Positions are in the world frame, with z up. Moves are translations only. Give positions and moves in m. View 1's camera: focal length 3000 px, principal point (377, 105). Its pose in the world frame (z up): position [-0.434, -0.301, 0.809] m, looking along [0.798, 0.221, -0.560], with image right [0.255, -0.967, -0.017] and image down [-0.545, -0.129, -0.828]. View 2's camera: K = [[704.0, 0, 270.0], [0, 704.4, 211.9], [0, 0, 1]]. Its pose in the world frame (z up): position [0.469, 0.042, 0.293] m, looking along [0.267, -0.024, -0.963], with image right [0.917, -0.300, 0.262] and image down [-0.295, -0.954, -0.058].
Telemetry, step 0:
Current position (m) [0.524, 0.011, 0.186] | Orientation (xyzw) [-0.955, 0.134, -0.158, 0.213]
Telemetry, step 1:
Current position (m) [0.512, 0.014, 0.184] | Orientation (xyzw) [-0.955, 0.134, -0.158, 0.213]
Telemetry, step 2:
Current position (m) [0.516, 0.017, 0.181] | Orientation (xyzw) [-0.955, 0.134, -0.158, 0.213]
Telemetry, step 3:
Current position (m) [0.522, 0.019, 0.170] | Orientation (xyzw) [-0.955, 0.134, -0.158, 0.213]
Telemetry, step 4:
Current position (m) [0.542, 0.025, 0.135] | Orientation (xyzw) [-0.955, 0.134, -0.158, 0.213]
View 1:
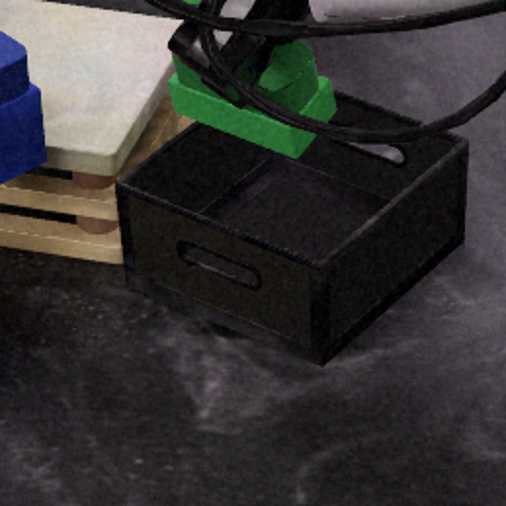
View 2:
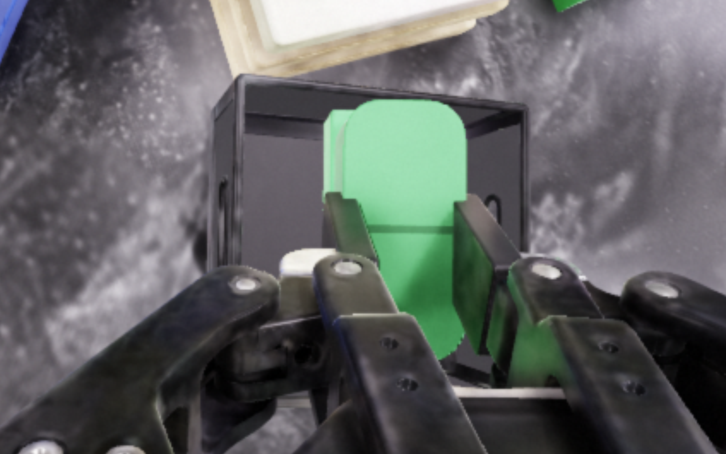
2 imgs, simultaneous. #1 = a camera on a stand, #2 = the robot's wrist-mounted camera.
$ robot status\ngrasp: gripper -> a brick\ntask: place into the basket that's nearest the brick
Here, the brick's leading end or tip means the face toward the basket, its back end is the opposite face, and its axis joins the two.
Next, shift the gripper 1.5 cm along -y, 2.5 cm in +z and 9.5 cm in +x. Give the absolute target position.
[0.637, 0.010, 0.160]
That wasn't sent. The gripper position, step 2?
[0.516, 0.017, 0.181]
